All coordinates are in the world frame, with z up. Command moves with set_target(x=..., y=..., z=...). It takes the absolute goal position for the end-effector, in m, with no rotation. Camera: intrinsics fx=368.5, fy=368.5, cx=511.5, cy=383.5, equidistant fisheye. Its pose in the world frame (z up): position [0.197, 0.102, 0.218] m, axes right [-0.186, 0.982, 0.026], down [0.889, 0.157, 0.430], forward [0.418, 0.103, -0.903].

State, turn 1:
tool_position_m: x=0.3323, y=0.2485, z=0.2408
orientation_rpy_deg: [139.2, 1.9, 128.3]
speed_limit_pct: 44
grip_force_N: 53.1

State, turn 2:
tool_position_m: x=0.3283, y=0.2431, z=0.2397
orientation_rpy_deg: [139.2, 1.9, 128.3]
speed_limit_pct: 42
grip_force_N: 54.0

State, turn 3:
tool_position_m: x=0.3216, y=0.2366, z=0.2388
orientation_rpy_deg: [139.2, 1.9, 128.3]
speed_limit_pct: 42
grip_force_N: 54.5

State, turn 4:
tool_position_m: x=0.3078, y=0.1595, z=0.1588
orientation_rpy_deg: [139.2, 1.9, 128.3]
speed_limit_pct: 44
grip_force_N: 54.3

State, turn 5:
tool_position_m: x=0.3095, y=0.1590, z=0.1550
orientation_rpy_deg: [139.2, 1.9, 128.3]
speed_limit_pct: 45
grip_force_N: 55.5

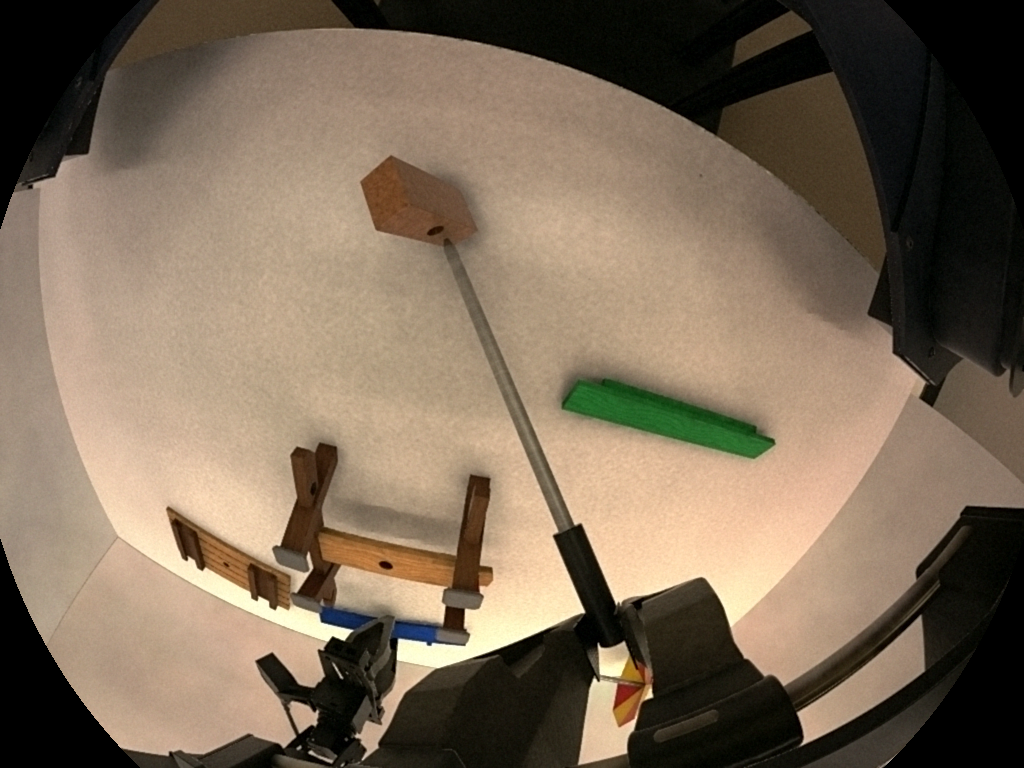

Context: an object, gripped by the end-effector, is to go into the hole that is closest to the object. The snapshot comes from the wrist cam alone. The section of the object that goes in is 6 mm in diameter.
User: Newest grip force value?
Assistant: 55.5 N
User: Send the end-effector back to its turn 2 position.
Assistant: set_target(x=0.3283, y=0.2431, z=0.2397)
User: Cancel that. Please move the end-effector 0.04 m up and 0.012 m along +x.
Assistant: set_target(x=0.3215, y=0.1590, z=0.1950)
